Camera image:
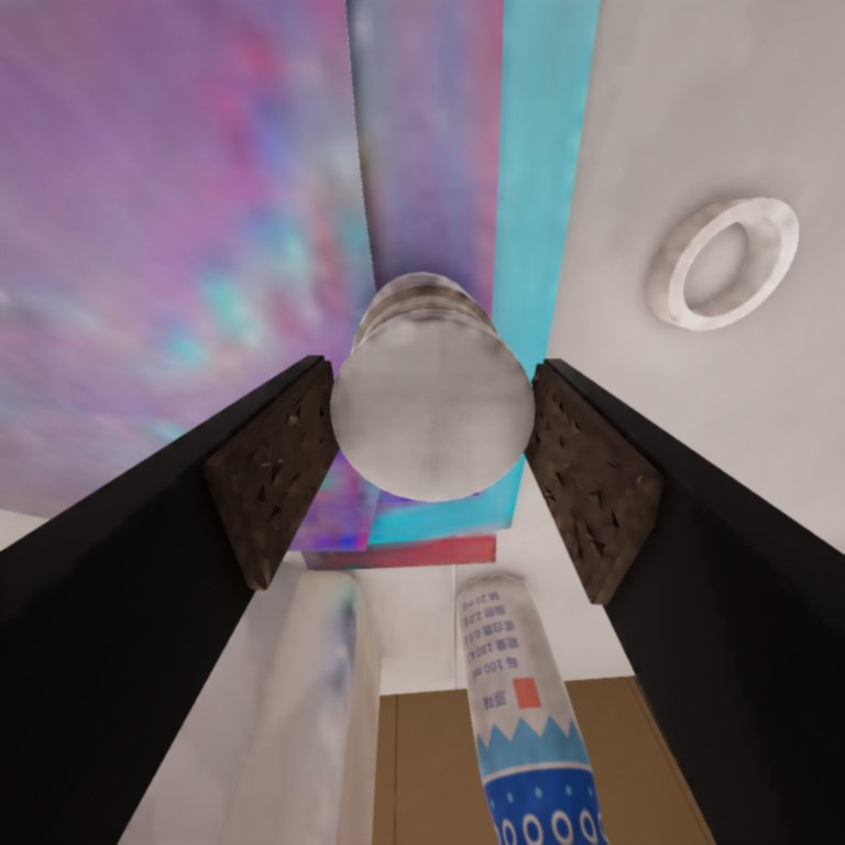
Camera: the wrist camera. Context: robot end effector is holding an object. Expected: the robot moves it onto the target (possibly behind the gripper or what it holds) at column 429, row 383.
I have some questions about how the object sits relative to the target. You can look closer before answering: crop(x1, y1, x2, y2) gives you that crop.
crop(310, 250, 590, 530)
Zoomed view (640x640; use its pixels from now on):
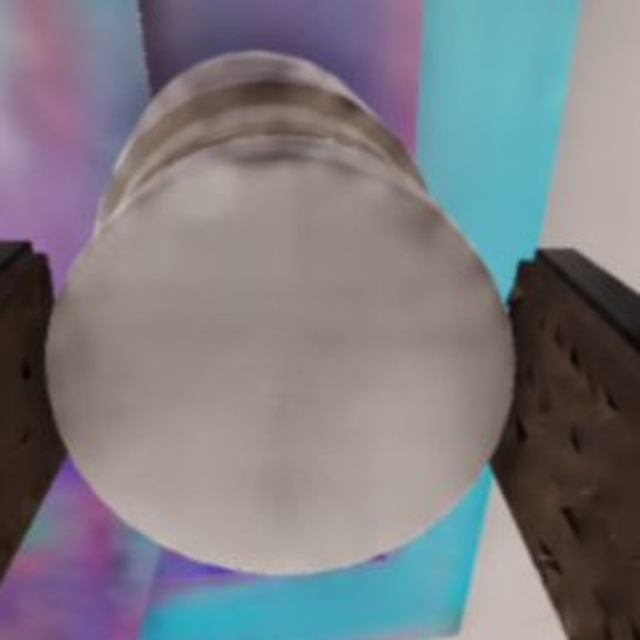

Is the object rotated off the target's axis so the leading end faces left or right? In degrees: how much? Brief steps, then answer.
Leading end at [278, 342]
10 mm back along its center line: [277, 378]
If it were straight, that would be at [285, 383]
The difference has a component of 7.0 px left
At about 8.9 px/mm, that's 7.0 / 8.9 = 0.8 mm
Its tail end leans asin(0.8 / 10) = 5° that way, so its leading end points right
So: 5° right

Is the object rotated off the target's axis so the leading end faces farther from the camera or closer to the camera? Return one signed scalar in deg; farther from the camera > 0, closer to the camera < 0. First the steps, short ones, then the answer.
Leading end at [278, 342]
10 mm back along its center line: [277, 378]
If it were straight, that would be at [285, 383]
The difference has a component of 6.0 px closer to the camera
At about 7.59 px/mm, that's 6.0 / 7.59 = 0.8 mm
Its tail end leans asin(0.8 / 10) = 5° that way, so its leading end points farther from the camera
So: +5

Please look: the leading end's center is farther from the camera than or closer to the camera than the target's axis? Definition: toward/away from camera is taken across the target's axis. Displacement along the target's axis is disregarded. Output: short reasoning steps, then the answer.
Leading end at [278, 342], target at [272, 304]
Gap along the axis ≈ 6.7 mm
Pushed straight on, it lands at [275, 318]
Its miss has a component of 14.8 px farther from the camera
Scale that way ≈ 6.85 px/mm
Offset = 14.8 / 6.85 = 2.2 mm
So: farther
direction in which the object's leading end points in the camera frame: [0.04, -0.47, 0.88]
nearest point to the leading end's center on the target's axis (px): [276, 327]
